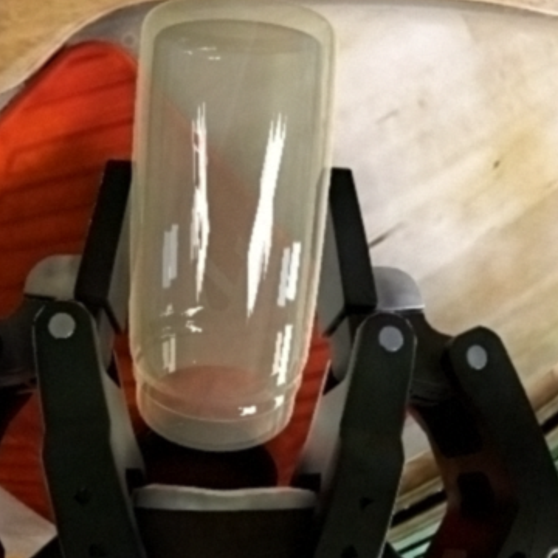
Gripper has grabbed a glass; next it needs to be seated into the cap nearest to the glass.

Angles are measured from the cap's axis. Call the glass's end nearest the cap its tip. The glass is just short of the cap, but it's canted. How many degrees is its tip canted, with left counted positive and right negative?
-5°

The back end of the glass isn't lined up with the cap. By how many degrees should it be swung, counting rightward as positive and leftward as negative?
+5°

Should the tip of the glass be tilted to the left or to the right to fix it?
The tip should be tilted to the left.
